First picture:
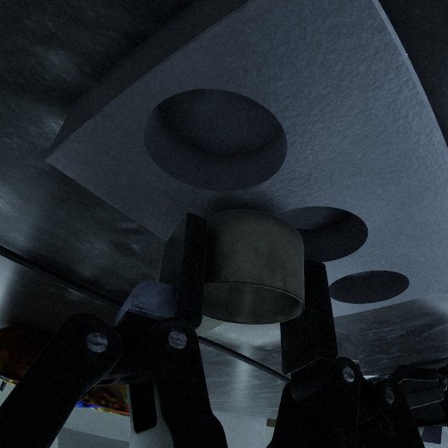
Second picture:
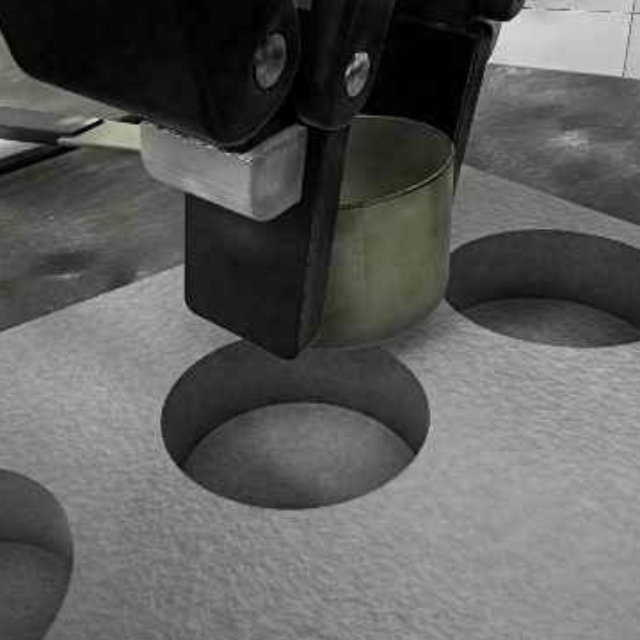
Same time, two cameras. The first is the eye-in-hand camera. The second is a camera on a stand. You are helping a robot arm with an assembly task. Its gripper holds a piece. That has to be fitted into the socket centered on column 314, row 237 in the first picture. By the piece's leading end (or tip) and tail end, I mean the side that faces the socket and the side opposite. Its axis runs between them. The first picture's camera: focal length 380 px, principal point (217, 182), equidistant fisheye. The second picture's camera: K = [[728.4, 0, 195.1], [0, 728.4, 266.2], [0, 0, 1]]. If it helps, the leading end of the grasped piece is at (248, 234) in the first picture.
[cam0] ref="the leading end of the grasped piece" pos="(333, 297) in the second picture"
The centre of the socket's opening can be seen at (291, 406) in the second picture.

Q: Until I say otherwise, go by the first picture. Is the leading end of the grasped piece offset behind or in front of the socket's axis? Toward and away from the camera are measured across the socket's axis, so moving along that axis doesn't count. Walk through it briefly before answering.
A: The first picture: leading end at (248, 234), socket at (314, 237)
The second picture: leading end at (333, 297), socket at (291, 406)
Let g be the gap along the axis, d the offset away from the first picture's camera, and s the offset to the right in the first picture
s ≈ -24.7 mm
In the first picture it looks -1.9 mm out along the axis: 0.86 g + 0.51 d + 0.05 s = -1.9
In the second picture it looks 9.4 mm across the axis (right is positive): -1.0 d - 0.04 s = 9.4
Solving: g = 4.2 mm, d = -8.4 mm
Answer: In front

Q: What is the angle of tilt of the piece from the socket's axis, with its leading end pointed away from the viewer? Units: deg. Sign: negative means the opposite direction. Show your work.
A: Leading end at (248, 234)
20 mm back along its center line: (243, 285)
If it were straight, that would be at (243, 285)
The difference has a component of 0.5 px away from the viewer
At about 1.2 px/mm, that's 0.5 / 1.2 = 0.4 mm
Its tail end leans asin(0.4 / 20) = 1° that way, so its leading end points toward the viewer
Answer: -1

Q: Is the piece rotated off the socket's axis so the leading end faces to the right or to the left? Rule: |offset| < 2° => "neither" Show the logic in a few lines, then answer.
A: Leading end at (248, 234)
20 mm back along its center line: (243, 285)
If it were straight, that would be at (243, 285)
The difference has a component of 0.3 px to the left
At about 2.96 px/mm, that's 0.3 / 2.96 = 0.1 mm
Its tail end leans asin(0.1 / 20) = 0° that way
Answer: neither

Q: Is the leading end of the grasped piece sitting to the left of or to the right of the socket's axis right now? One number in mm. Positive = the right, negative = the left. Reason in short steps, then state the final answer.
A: Leading end at (248, 234), socket at (314, 237)
Gap along the axis ≈ 4.2 mm
Pushed straight in, it lands at (249, 225)
Its miss has a component of 65.5 px to the left
Scale that way ≈ 2.65 px/mm
Offset = 65.5 / 2.65 = 24.7 mm
Answer: -24.7

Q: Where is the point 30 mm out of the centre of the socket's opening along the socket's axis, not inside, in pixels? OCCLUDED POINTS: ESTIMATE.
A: (314, 311)

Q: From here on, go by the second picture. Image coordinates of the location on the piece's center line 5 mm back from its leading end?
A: (331, 273)

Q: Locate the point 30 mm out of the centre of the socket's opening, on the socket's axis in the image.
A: (275, 238)

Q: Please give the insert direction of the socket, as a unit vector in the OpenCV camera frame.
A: [0.13, 0.87, 0.48]

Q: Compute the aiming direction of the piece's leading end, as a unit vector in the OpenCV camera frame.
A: [0.15, 0.87, 0.48]

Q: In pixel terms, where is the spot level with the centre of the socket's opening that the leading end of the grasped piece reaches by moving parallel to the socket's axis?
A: (334, 316)
